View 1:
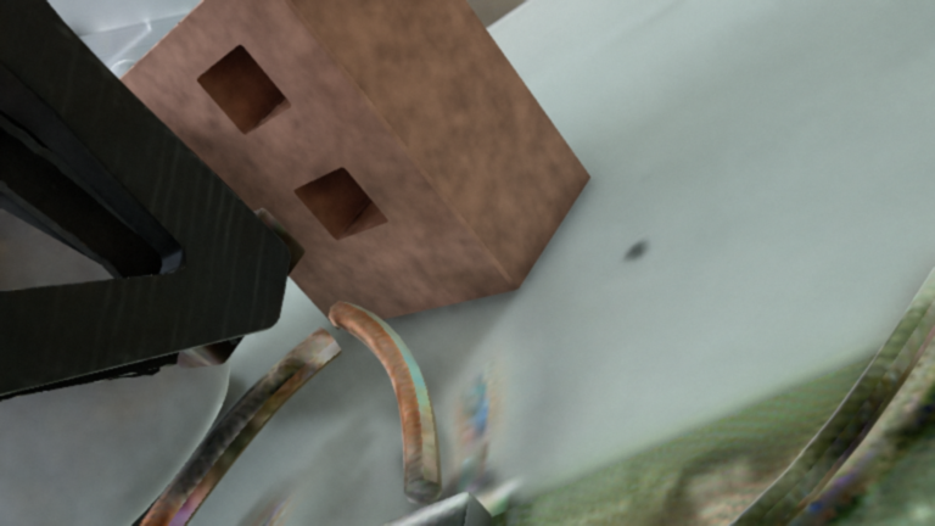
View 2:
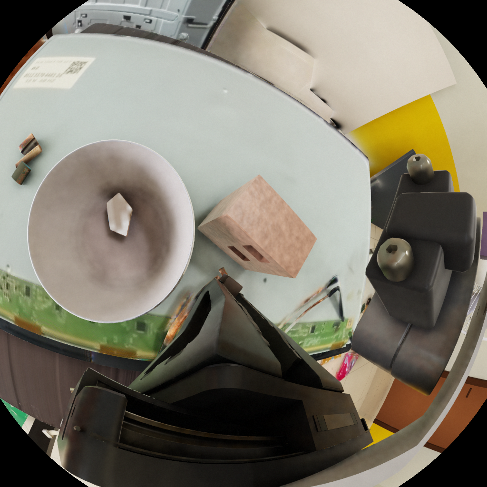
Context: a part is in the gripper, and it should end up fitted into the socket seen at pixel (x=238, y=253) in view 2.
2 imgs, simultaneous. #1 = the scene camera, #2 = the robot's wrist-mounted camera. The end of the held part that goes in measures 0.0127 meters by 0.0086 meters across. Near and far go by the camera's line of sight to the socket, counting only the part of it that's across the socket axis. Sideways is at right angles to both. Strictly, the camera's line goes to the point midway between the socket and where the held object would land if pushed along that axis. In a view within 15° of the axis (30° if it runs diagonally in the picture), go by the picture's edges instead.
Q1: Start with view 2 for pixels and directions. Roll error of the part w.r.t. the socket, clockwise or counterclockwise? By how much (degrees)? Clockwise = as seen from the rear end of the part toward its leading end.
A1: 3 degrees clockwise
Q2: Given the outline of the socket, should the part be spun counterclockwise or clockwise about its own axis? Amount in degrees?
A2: 3 degrees counterclockwise
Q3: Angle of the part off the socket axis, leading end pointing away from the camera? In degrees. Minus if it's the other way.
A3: -4
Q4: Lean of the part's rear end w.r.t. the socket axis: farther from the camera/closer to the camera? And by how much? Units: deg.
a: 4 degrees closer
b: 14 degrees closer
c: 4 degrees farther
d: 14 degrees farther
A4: c
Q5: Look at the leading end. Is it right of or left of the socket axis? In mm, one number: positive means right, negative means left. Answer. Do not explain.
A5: 7.0
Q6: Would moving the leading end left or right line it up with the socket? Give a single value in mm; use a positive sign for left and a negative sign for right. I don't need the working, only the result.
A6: 7.0
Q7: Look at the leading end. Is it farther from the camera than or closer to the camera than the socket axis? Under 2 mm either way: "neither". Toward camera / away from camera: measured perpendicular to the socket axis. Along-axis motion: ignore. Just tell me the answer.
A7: Closer
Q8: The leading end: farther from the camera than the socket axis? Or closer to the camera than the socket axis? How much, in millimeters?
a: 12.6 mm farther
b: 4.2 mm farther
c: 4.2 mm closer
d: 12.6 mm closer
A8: c
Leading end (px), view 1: (264, 235)
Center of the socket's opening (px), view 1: (339, 205)
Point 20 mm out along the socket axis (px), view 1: (262, 291)
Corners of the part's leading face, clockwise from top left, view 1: (222, 221), (265, 205), (309, 249), (263, 262)
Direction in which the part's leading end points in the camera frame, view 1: [0.43, -0.72, 0.55]
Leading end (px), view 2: (233, 279)
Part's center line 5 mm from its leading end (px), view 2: (228, 286)
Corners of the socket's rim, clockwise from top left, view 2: (227, 246), (233, 246), (250, 261), (243, 260)
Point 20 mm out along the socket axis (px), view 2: (220, 278)
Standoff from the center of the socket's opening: 16.3 mm
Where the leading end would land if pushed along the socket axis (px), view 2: (248, 258)
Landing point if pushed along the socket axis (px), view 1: (330, 166)
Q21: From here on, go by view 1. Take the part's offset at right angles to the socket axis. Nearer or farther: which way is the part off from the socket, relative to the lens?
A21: Nearer
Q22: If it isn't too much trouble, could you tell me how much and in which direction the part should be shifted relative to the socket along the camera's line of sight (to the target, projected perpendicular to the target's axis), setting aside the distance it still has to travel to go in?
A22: 6.3 mm away from the camera
